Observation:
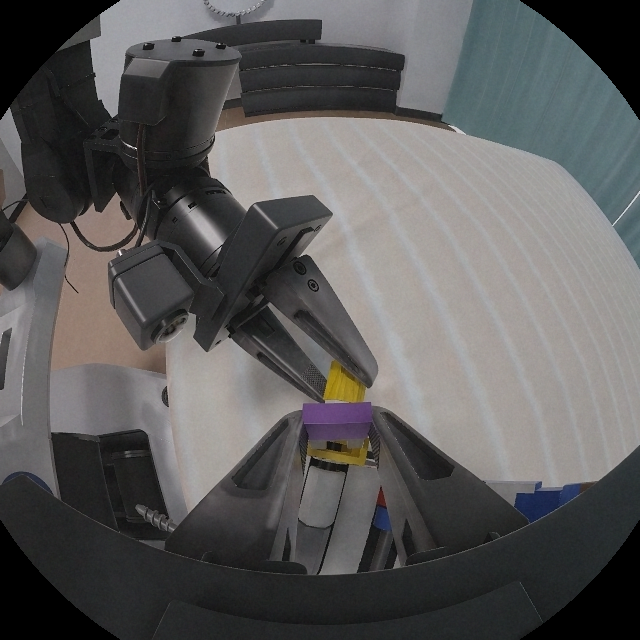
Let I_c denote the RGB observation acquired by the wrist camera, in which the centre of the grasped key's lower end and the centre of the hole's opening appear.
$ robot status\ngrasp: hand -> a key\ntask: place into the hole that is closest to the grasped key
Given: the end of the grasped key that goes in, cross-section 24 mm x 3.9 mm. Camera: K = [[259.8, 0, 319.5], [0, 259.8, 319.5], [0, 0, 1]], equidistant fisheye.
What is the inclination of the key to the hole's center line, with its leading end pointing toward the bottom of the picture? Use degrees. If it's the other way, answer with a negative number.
17.9
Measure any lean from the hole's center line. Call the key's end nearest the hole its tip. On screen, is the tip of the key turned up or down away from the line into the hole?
down
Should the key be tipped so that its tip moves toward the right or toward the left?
Its tip should move toward the left.
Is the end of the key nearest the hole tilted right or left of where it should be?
right
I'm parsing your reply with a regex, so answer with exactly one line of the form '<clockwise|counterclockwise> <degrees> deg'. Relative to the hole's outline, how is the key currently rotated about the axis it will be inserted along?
counterclockwise 12.4 deg
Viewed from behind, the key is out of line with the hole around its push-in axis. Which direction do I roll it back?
Clockwise
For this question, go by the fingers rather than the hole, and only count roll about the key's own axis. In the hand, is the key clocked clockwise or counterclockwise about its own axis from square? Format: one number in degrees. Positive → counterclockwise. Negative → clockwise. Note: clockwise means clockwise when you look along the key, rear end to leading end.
-1.6
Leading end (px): (336, 446)
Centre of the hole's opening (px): (336, 446)
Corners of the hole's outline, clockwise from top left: (313, 435), (361, 445), (359, 457), (310, 447)
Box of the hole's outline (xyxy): [310, 435, 361, 457]
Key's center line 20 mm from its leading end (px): (336, 434)
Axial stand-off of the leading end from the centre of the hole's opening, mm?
Hard to tell when looking along the axis: about 0 to 5 mm. A look from the side would settle it.
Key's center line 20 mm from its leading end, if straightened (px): (341, 448)
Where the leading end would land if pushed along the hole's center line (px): (335, 446)
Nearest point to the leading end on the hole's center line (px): (336, 447)
